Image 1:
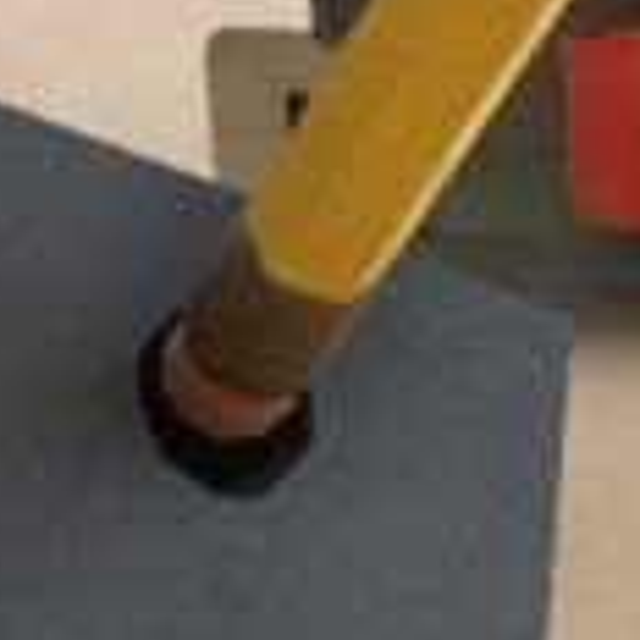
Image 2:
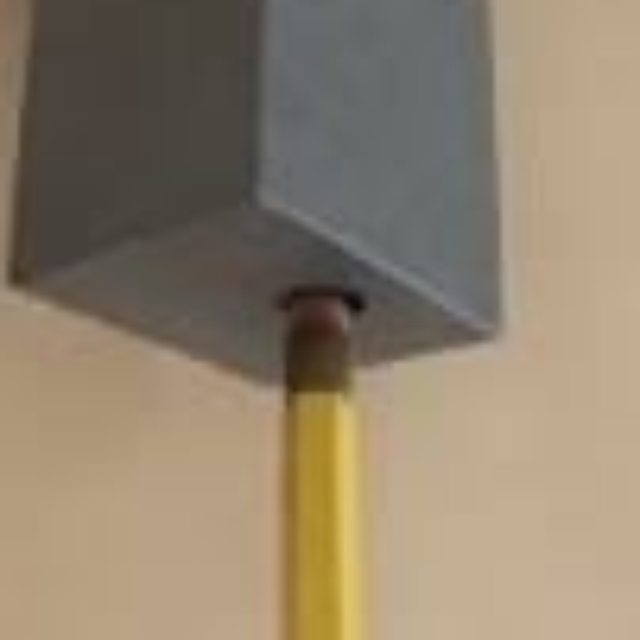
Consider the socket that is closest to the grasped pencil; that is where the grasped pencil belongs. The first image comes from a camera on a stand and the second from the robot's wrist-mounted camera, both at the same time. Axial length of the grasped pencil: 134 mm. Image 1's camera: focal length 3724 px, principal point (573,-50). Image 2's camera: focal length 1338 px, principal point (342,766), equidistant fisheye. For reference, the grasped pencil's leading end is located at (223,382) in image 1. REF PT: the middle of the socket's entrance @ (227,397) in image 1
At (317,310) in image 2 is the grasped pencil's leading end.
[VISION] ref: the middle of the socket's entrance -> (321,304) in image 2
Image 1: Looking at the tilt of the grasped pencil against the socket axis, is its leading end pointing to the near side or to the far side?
far side

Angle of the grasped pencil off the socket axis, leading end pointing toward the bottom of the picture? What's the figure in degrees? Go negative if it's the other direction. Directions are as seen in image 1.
+17

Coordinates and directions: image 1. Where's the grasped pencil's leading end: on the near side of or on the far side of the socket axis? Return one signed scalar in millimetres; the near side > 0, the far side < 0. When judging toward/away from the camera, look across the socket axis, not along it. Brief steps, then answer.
Image 1: leading end at (223,382), socket at (227,397)
Image 2: leading end at (317,310), socket at (321,304)
Let g be the gap along the axis, d the offset away from image 1's camera, and s the offset downward in image 1
s ≈ -0.8 mm
In image 1 it looks 0.2 mm out along the axis: 0.59 g + 0.81 d = 0.2
In image 2 it looks 0.7 mm out along the axis: 0.93 g + 0.09 d + 0.37 s = 0.7
Solving: g = 1.1 mm, d = -0.6 mm
Answer: +0.6
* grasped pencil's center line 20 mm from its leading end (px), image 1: (360,169)
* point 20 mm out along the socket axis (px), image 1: (449,284)
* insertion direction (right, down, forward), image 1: [-0.60, 0.35, 0.72]
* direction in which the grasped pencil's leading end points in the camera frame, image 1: [-0.39, 0.59, 0.71]
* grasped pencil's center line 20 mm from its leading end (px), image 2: (318,456)
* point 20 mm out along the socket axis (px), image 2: (319,471)
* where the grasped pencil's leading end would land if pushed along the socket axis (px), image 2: (317,301)
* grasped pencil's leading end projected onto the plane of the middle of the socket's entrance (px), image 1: (212,388)
